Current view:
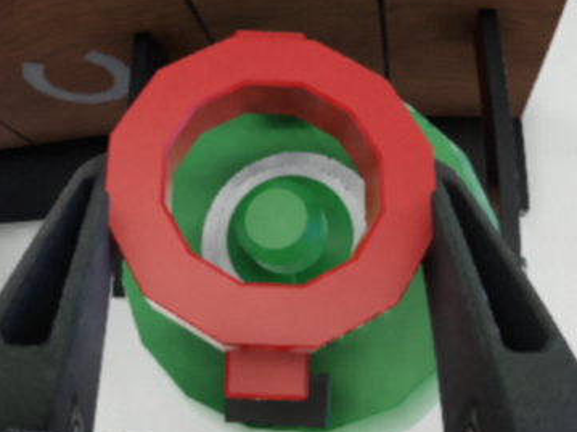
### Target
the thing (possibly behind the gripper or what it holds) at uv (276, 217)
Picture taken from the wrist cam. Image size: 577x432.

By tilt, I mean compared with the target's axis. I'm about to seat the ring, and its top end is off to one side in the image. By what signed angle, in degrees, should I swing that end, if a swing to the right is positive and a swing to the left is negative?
-15°
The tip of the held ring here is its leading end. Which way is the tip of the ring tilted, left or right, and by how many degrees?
Left, 15 degrees
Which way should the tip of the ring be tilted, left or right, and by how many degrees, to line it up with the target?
Right, 15 degrees
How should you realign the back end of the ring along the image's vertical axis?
Tilt it down
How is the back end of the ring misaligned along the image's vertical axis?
Tilted up
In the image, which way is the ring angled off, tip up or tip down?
Tip down
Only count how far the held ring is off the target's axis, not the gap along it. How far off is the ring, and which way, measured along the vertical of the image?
1 mm toward the top
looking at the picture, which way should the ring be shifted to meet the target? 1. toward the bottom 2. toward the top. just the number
1
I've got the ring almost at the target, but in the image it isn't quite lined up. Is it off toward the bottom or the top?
top
